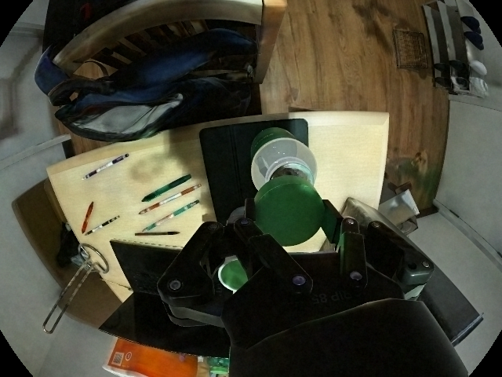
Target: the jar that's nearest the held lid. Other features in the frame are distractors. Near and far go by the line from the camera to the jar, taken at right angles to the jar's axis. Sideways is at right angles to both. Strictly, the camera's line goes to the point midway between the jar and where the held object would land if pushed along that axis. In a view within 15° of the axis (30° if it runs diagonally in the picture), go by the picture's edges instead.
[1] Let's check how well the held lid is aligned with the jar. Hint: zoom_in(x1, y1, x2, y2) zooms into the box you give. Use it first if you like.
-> zoom_in(230, 130, 350, 250)
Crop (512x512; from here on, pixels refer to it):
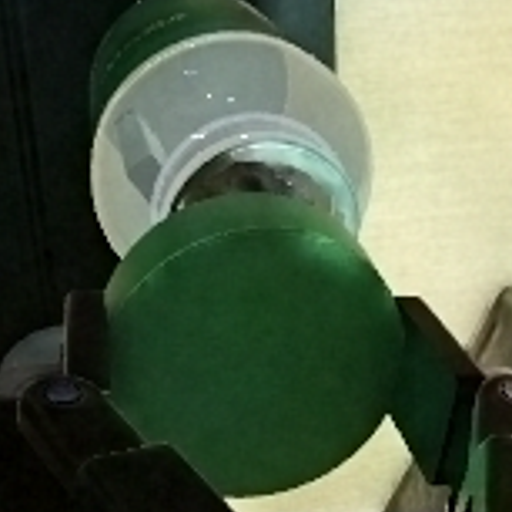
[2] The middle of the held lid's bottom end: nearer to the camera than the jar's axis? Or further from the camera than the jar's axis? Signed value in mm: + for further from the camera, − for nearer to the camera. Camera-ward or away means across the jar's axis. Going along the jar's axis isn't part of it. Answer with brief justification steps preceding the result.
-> Leading end at (243, 331), jar at (264, 238)
Gap along the axis ≈ 32.8 mm
Pushed straight on, it lands at (219, 261)
Its miss has a component of 4.6 px further from the camera
Scale that way ≈ 3.71 px/mm
Offset = 4.6 / 3.71 = 1.2 mm
So: 1.2
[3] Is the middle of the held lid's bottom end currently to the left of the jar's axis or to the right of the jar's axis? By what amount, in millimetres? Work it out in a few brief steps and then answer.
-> Leading end at (243, 331), jar at (264, 238)
Gap along the axis ≈ 32.8 mm
Pushed straight on, it lands at (219, 261)
Its miss has a component of 50.8 px to the left
Scale that way ≈ 4.15 px/mm
Offset = 50.8 / 4.15 = 12.2 mm
So: Left, 12.2 mm
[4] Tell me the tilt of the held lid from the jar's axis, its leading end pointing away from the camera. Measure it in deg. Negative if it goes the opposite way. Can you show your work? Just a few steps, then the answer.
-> Leading end at (243, 331)
10 mm back along its center line: (250, 355)
If it were straight, that would be at (251, 357)
The difference has a component of 2.6 px nearer to the camera
At about 4.2 px/mm, that's 2.6 / 4.2 = 0.6 mm
Its tail end leans asin(0.6 / 10) = 3° that way, so its leading end points further from the camera
So: 3
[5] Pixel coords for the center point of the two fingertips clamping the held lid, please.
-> (246, 323)
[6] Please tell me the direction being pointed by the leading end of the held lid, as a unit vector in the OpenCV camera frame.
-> [0.01, -0.37, 0.93]
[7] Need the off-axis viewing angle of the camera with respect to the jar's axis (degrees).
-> 27 deg
